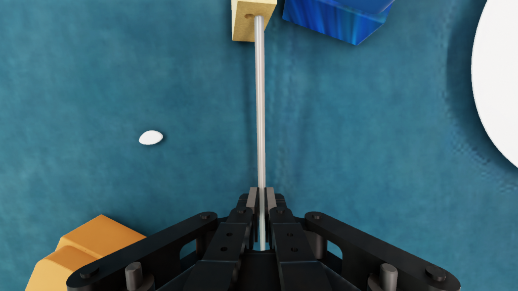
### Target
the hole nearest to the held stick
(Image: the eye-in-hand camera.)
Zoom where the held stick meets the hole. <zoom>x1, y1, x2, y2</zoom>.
<zoom>210, 0, 310, 100</zoom>
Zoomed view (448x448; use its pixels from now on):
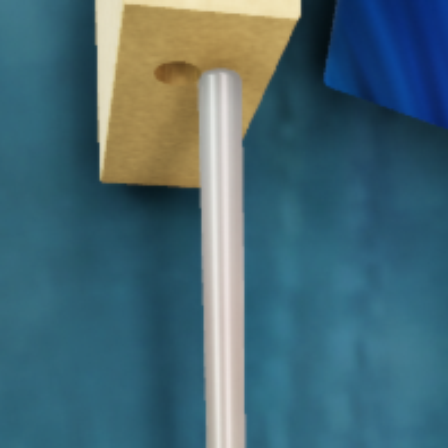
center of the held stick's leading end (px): (219, 74)
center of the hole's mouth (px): (177, 73)
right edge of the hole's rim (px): (201, 73)
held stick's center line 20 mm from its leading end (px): (222, 234)
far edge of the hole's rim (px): (178, 85)
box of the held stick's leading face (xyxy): [197, 66, 241, 81]
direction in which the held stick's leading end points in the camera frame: [-0.02, -0.97, -0.25]
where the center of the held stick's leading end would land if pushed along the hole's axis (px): (219, 57)
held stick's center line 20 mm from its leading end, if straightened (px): (221, 229)
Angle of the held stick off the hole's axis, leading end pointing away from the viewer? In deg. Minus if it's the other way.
-8
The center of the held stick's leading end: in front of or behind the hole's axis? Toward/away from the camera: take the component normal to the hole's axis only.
in front
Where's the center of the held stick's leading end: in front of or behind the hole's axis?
in front
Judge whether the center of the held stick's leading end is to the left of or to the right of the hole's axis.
right
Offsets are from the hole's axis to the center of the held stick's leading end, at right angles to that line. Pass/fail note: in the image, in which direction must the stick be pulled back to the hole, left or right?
Left
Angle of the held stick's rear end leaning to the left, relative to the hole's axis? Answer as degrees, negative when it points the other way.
-1
